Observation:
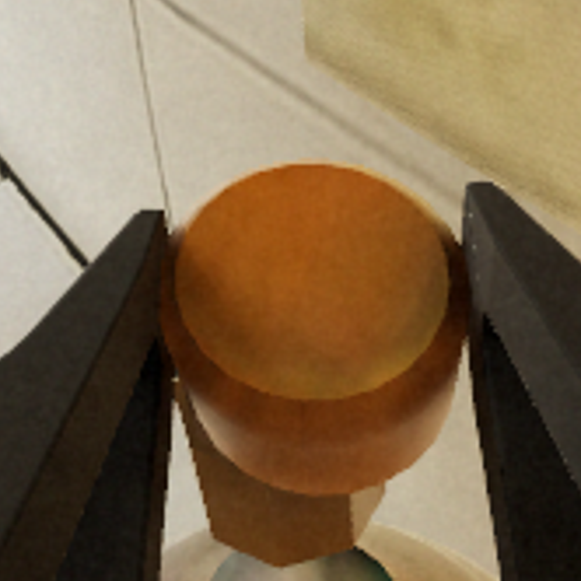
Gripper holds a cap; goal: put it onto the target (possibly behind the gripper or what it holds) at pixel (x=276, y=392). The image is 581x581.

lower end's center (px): (322, 373)
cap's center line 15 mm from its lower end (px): (324, 326)
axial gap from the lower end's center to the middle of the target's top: 7.0 mm
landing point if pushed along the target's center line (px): (324, 404)
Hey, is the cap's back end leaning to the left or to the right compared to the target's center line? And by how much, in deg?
right, 2 degrees
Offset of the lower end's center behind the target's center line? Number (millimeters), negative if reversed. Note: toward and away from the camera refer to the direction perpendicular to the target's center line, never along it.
-3.1
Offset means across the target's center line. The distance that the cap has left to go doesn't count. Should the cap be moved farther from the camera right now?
Yes
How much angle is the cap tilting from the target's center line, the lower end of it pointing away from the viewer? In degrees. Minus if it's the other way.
18
